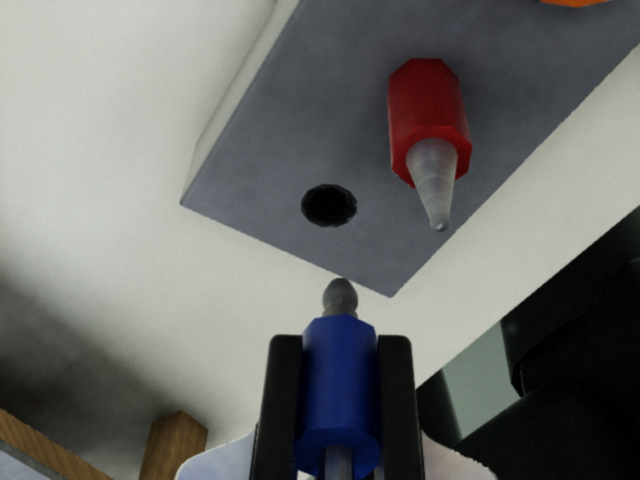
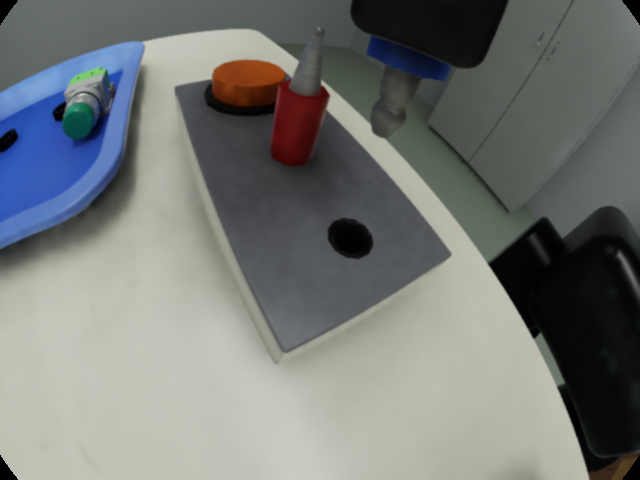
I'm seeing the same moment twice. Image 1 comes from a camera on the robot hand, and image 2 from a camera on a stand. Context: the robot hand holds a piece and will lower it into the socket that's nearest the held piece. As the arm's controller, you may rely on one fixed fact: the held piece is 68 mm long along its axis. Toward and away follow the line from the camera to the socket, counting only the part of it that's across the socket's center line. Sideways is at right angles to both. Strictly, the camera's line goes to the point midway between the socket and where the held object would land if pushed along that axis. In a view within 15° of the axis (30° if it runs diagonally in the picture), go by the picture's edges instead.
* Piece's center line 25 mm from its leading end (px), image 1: [338, 367]
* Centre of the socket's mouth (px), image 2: [350, 237]
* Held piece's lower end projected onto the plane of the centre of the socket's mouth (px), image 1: [342, 190]
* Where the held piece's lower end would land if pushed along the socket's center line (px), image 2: [339, 221]
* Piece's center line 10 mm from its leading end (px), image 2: [394, 96]
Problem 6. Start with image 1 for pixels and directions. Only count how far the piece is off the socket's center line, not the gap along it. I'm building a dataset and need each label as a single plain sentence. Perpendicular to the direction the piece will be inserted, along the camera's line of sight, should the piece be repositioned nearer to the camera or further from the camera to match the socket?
It should be repositioned further from the camera.
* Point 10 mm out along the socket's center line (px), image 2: [361, 218]
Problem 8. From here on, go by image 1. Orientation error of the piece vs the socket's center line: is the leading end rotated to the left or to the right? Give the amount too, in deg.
0°
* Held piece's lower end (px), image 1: [340, 285]
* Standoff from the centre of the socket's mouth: 0.0350 m
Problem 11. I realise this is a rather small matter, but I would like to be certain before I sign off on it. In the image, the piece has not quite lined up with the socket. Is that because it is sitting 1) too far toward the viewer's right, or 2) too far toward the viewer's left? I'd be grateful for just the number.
1
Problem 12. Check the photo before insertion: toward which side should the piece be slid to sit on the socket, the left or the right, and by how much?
The left, 3.4 mm
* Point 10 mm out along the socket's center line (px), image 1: [328, 231]
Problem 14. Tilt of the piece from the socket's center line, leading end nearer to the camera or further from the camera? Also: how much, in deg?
Further, 5°
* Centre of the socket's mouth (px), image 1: [329, 206]
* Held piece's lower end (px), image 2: [381, 133]
